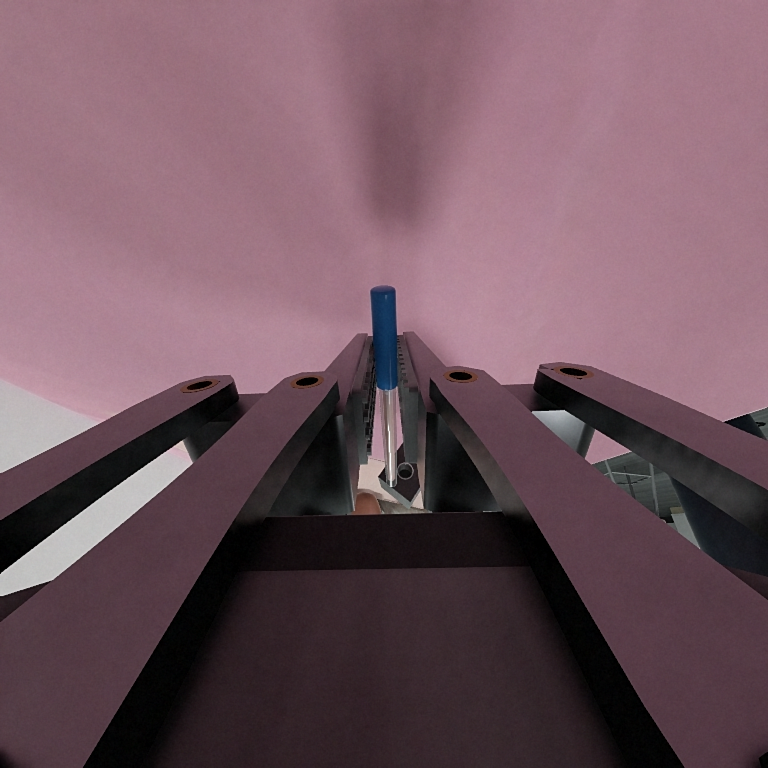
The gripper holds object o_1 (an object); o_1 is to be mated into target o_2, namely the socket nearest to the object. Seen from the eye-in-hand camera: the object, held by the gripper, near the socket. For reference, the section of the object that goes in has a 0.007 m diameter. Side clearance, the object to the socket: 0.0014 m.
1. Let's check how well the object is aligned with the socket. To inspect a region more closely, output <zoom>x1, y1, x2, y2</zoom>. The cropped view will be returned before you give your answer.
<zoom>320, 450, 420, 550</zoom>
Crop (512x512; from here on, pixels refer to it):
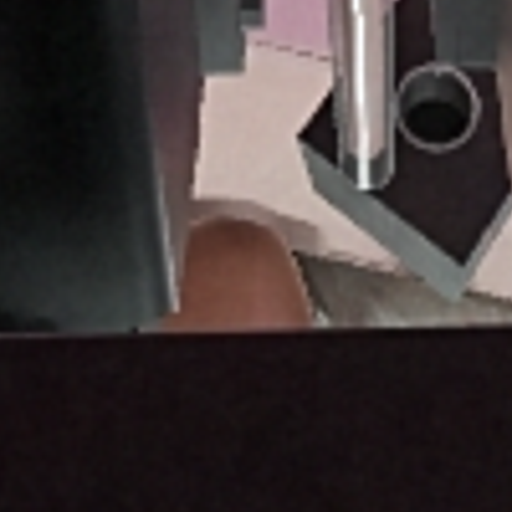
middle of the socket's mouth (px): [436, 106]
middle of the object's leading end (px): [367, 168]
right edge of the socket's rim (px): [473, 106]
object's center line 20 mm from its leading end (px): [363, 79]
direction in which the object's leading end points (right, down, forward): [0.04, 0.77, 0.63]
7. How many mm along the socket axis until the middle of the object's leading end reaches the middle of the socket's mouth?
Hard to tell when looking along the axis: about 0 to 15 mm. A side view would settle it.
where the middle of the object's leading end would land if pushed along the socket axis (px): [367, 172]
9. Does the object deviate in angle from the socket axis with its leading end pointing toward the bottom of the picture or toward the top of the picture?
down
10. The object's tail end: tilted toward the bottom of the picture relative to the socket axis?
no
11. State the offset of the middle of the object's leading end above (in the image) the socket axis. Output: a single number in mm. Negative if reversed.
-8.1
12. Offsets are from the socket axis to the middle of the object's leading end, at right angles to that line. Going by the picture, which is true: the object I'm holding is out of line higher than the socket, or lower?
lower
